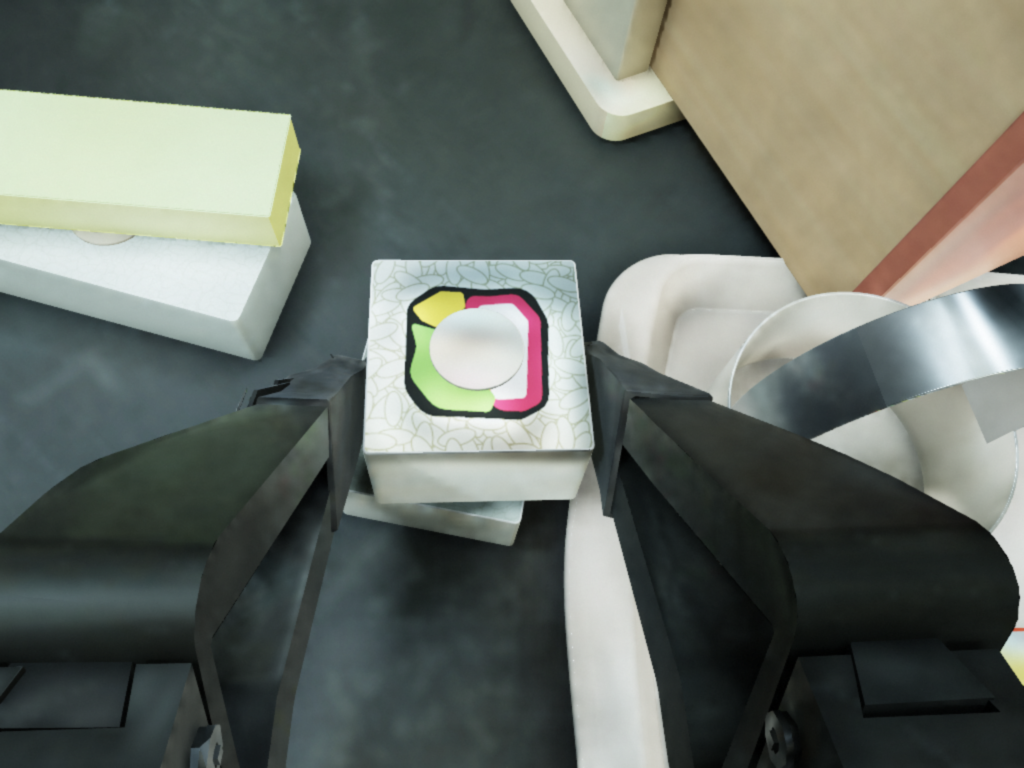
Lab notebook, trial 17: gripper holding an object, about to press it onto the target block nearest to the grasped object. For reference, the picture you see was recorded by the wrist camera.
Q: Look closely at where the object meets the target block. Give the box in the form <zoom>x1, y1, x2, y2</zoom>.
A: <zoom>260, 180, 740, 660</zoom>
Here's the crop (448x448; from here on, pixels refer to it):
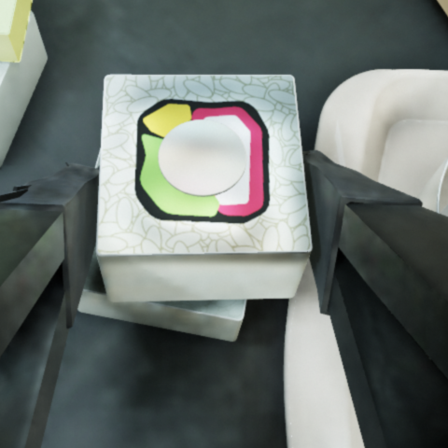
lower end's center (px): [200, 215]
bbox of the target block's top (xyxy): [59, 127, 272, 321]
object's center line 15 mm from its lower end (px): [201, 180]
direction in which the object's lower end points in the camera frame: [-0.06, 0.48, 0.88]
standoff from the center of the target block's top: 3.5 mm
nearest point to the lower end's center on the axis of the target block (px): [170, 214]
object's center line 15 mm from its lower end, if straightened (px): [201, 187]
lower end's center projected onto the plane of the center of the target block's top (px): [199, 221]
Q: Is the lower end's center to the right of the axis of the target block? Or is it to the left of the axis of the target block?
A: right
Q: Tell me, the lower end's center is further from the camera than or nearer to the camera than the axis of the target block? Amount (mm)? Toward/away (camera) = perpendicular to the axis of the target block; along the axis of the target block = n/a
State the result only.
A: 0.3 mm nearer
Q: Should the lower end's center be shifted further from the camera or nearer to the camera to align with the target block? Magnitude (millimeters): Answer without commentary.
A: 0.3 mm further
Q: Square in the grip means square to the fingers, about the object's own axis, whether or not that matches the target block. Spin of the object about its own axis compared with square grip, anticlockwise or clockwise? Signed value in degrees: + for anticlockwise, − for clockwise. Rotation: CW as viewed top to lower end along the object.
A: 1
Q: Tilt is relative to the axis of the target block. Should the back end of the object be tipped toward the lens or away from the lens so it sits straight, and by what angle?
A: Toward the lens, 6°
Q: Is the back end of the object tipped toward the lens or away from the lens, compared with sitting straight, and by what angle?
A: Away from the lens, 6°
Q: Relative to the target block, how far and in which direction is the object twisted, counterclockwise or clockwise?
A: It's twisted 13° counterclockwise.
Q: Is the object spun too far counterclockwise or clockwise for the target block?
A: Counterclockwise
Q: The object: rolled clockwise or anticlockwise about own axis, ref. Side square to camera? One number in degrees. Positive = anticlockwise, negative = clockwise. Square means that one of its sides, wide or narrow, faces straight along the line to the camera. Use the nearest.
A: 3
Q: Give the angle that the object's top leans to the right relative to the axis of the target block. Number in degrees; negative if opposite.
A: 0
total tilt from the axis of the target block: 6 degrees
